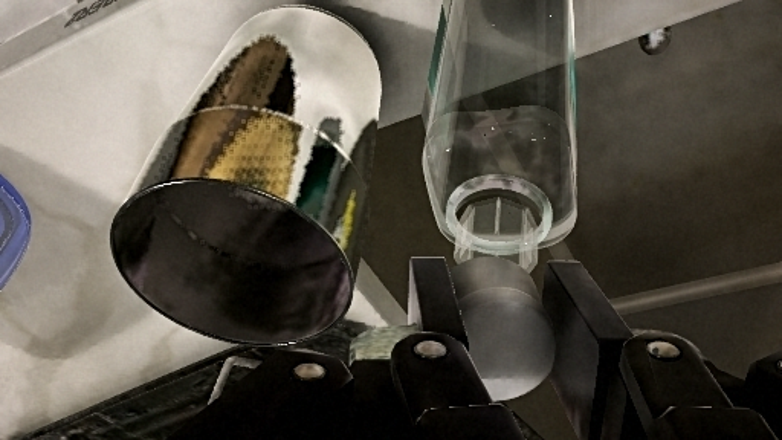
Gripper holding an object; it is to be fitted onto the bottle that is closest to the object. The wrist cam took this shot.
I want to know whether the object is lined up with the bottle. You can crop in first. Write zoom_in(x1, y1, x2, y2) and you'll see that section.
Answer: zoom_in(370, 200, 590, 420)
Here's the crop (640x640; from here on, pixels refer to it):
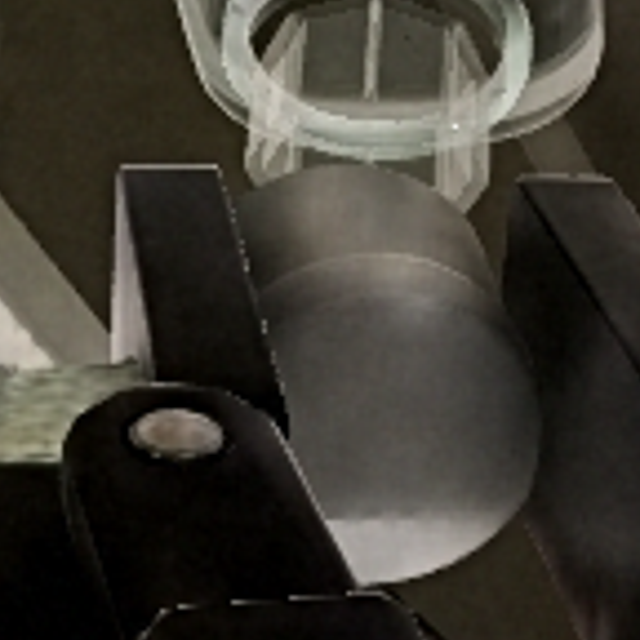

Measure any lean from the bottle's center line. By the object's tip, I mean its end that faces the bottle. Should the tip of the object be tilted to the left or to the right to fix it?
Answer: The tip should be tilted to the right.

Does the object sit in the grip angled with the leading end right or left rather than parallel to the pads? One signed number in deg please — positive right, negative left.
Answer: 0

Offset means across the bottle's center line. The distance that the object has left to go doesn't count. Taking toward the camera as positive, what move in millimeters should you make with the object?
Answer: 2.8 mm

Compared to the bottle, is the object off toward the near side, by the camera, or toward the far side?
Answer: Toward the far side, 2.8 mm.

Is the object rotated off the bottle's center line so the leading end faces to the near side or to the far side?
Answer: Far side

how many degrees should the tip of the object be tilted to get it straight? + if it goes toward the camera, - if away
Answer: +20°
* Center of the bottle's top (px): (365, 175)
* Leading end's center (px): (333, 300)
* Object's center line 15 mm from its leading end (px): (367, 416)
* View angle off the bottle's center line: 48°
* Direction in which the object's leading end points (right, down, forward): [-0.06, -0.43, 0.90]
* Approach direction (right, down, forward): [0.14, -0.71, 0.69]

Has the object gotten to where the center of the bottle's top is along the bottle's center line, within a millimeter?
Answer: No
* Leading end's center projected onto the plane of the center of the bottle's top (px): (341, 198)
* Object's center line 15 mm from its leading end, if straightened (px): (319, 469)
